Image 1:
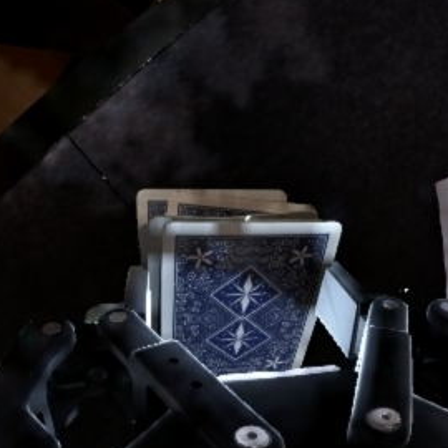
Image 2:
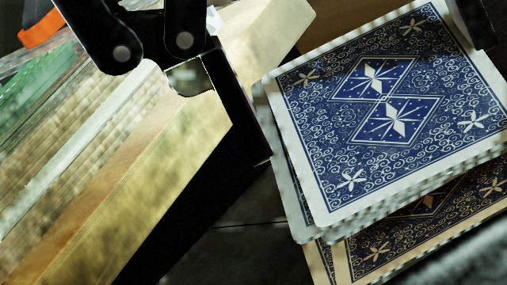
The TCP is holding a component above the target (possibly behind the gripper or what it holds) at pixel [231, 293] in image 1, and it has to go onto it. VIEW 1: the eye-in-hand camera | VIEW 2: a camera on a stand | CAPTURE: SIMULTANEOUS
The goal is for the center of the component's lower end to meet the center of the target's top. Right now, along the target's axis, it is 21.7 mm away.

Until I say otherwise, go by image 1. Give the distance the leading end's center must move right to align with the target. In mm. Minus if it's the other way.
+1.0
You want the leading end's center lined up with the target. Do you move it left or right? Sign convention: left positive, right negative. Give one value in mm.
-1.0
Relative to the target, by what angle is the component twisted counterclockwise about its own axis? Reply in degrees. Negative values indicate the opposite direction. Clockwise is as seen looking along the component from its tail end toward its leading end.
+5
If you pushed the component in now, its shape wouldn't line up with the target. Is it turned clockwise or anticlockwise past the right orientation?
It's turned anticlockwise past it.
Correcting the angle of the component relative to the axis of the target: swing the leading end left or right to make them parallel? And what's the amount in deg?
4 deg right
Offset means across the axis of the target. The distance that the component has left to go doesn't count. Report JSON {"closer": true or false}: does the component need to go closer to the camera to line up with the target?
{"closer": false}
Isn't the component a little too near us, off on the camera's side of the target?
Yes
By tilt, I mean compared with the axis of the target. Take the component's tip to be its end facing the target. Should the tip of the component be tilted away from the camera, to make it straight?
Yes
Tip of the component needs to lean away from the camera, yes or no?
Yes
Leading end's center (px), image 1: [230, 309]
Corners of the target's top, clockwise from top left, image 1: [168, 190], [318, 205], [280, 374], [154, 363]
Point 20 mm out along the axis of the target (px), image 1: [233, 316]
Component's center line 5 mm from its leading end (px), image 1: [231, 318]
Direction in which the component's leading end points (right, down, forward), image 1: [-0.02, -0.48, 0.88]
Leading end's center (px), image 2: [376, 117]
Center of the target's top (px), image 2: [420, 177]
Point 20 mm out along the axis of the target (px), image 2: [386, 123]
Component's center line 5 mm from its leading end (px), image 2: [370, 104]
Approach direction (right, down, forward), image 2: [0.53, 0.79, 0.30]
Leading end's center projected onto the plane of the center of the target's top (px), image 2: [413, 175]
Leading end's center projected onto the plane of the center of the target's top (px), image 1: [228, 284]
